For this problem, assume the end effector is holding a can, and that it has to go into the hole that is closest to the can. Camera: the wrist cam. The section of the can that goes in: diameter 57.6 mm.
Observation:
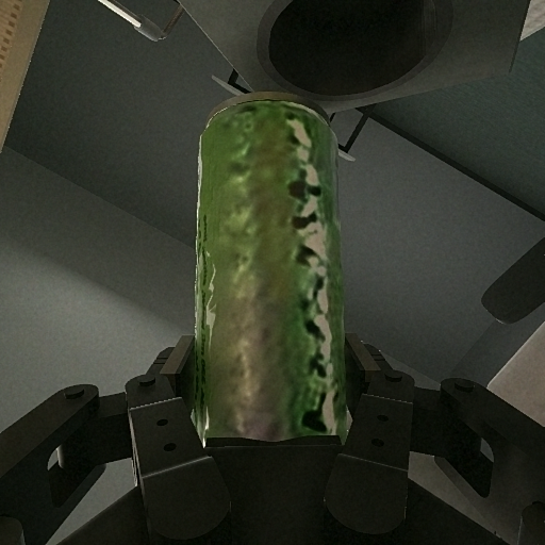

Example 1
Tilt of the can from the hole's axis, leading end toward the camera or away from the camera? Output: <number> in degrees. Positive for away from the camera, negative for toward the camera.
+1
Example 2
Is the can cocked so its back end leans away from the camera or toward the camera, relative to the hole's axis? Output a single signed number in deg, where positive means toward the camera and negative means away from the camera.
+1
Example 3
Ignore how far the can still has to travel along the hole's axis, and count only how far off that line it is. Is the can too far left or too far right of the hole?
left
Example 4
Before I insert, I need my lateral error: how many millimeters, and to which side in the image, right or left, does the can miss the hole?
31.4 mm, left
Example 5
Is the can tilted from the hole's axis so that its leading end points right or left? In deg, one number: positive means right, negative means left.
-1
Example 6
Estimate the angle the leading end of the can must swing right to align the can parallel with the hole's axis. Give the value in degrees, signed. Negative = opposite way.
+1
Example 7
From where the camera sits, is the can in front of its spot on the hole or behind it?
behind
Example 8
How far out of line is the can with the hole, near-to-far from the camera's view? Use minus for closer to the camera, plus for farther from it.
+22.3 mm
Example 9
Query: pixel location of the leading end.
(268, 129)
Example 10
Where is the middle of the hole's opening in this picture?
(349, 47)
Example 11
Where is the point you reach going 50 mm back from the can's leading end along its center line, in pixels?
(268, 245)
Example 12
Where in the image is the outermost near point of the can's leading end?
(260, 91)
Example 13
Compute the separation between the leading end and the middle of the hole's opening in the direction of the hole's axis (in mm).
18.1 mm
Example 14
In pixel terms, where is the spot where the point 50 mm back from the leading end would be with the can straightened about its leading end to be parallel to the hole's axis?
(267, 246)
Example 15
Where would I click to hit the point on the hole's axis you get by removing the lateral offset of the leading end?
(350, 94)
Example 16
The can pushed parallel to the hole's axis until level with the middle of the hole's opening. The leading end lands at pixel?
(268, 89)
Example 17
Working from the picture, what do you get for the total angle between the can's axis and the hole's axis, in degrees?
1°
